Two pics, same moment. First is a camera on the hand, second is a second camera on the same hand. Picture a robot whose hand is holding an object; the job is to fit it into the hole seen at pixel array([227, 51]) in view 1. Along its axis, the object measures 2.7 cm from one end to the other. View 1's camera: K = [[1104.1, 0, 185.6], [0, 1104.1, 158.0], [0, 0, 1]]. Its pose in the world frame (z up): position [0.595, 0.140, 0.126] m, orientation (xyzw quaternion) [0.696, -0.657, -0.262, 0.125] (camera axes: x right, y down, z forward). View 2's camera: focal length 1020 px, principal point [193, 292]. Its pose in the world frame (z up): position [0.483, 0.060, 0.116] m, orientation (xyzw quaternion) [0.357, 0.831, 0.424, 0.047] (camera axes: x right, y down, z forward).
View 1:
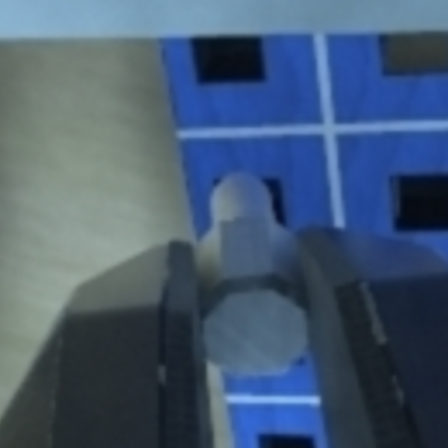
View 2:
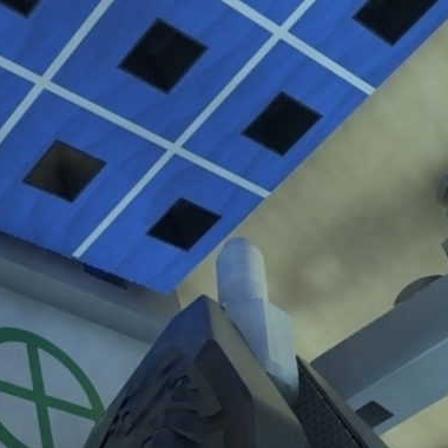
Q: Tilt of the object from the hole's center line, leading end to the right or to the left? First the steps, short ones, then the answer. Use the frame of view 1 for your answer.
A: Leading end at [239, 187]
20 mm back along its center line: [250, 289]
If it were straight, that would be at [206, 300]
The difference has a component of 38.3 px to the right
At about 10.56 px/mm, that's 38.3 / 10.56 = 3.6 mm
Its tail end leans asin(3.6 / 20) = 10° that way, so its leading end points to the left
Answer: Left
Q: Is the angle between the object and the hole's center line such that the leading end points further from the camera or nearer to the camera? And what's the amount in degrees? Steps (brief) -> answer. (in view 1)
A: Leading end at [239, 187]
20 mm back along its center line: [250, 289]
If it were straight, that would be at [206, 300]
The difference has a component of 21.4 px nearer to the camera
At about 8.17 px/mm, that's 21.4 / 8.17 = 2.6 mm
Its tail end leans asin(2.6 / 20) = 7° that way, so its leading end points further from the camera
Answer: 7° further
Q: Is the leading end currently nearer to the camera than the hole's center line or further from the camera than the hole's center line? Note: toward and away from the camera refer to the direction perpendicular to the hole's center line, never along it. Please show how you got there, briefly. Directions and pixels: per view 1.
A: View 1: leading end at [239, 187], hole at [227, 51]
View 2: leading end at [238, 247], hole at [183, 225]
Let g be the gap along the axis, d the offset away from view 1's camera, and s the offset to the right in view 1
s ≈ 6.3 mm
In view 1 it looks 13.4 mm out along the axis: 0.47 g + 0.88 d - 0.05 s = 13.4
In view 2 it looks 5.1 mm out along the axis: 0.73 g - 0.16 d - 0.67 s = 5.1
Solving: g = 14.5 mm, d = 7.8 mm
Answer: Further
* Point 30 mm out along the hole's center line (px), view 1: [173, 188]
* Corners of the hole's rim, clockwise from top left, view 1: [189, 22], [256, 18], [264, 79], [199, 82]
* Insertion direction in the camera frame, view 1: [0.20, -0.52, 0.83]
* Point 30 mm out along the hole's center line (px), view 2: [233, 383]
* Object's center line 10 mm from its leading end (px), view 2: [242, 298]
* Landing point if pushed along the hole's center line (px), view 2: [212, 176]
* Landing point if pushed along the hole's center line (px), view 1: [258, 122]
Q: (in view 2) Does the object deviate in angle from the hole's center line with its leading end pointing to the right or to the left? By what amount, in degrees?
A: 10° right
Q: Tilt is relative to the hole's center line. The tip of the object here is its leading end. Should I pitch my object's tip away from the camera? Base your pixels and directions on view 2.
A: No.
